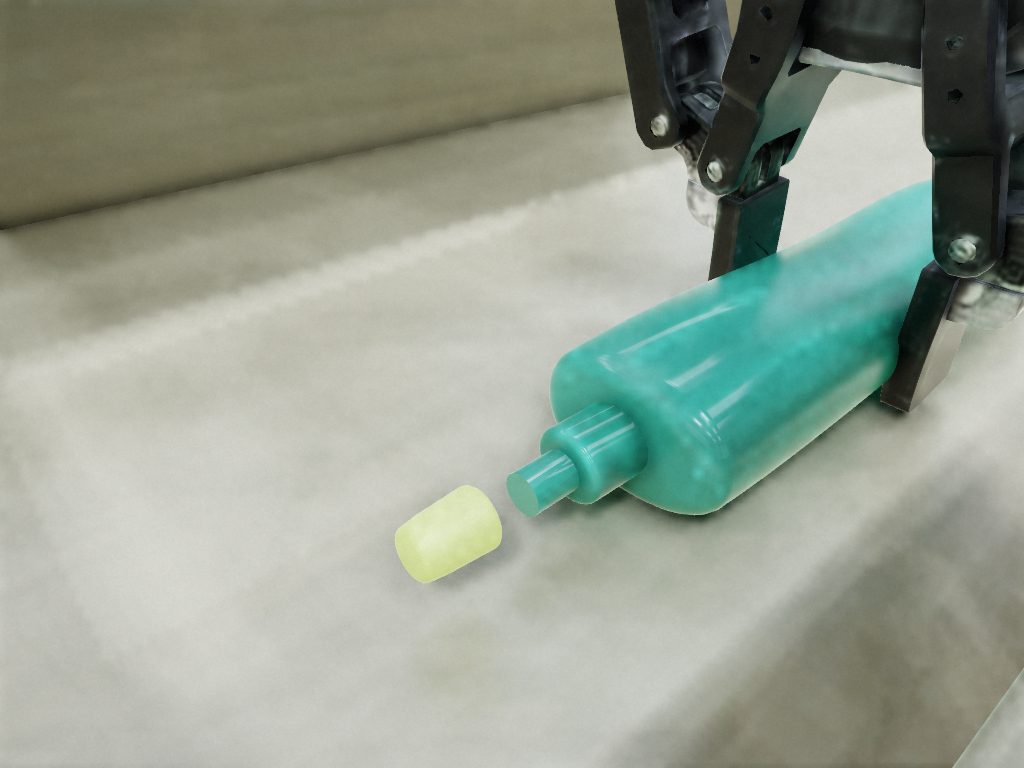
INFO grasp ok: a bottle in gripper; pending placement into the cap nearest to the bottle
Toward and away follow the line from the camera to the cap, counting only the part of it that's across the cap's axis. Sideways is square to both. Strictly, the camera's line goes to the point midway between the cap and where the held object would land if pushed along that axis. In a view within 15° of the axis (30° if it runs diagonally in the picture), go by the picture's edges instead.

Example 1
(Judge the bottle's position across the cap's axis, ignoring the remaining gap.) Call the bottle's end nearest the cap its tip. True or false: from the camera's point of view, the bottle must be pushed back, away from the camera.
False
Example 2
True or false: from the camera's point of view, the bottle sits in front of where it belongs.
False
